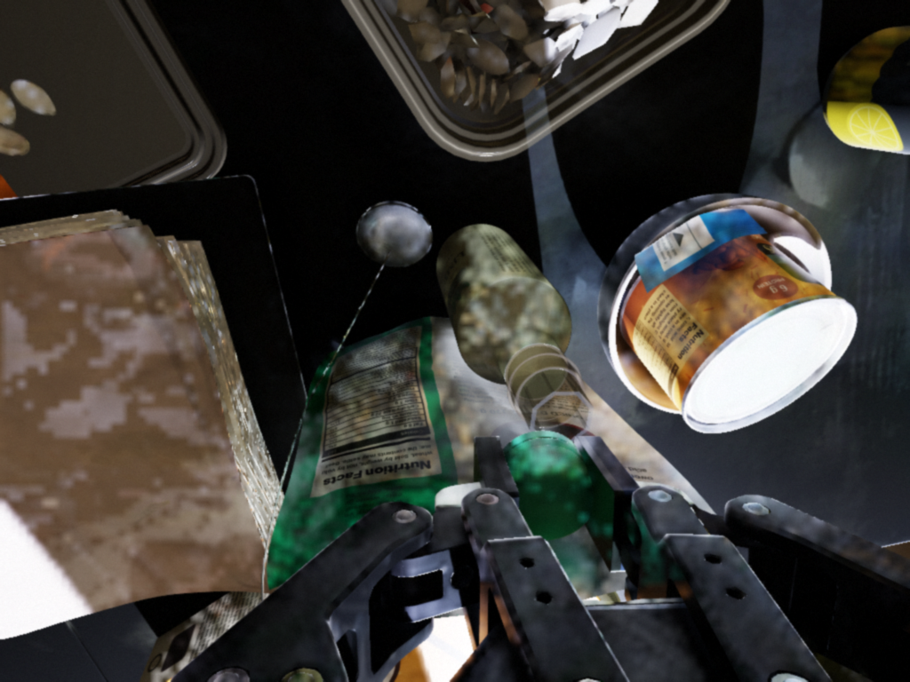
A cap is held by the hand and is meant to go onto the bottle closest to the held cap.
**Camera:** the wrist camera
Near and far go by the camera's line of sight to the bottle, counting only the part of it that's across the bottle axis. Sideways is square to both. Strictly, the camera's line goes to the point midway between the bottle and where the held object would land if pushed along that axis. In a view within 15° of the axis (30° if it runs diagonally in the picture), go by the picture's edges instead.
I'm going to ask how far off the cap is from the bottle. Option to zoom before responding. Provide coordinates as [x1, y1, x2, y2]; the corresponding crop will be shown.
[400, 360, 600, 560]
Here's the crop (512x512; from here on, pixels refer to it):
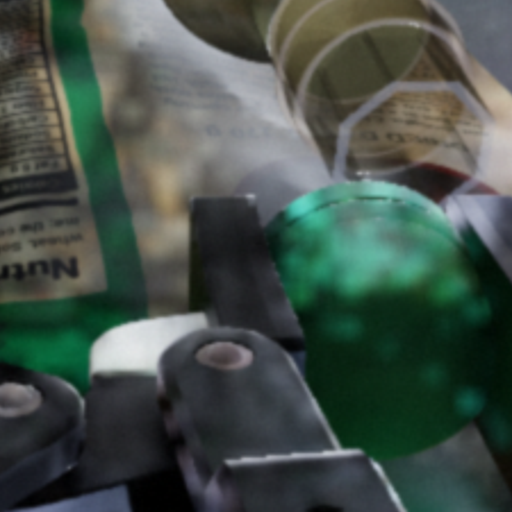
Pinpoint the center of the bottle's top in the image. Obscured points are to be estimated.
(414, 151)
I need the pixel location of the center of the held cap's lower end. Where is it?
(354, 270)
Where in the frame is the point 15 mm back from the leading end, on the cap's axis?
(380, 359)
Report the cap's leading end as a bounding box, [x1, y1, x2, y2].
[245, 179, 462, 355]
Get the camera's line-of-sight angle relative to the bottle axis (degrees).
37°
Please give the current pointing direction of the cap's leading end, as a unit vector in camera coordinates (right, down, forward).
[-0.05, -0.43, 0.90]
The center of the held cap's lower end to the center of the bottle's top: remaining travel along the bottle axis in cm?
1.2 cm
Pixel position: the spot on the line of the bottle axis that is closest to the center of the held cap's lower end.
(444, 206)
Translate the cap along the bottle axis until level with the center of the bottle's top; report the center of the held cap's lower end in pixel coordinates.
(330, 211)
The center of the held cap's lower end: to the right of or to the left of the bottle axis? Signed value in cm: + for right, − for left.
-1.2
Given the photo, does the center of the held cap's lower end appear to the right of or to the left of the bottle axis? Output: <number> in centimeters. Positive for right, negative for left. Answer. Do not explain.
-1.2
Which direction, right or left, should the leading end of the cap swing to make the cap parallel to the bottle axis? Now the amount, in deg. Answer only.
Left, 4°
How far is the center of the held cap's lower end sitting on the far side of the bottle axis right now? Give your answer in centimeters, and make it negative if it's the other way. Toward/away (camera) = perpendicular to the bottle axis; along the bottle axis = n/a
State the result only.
0.3
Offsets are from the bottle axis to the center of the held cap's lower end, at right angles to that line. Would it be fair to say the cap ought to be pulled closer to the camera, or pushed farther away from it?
pulled
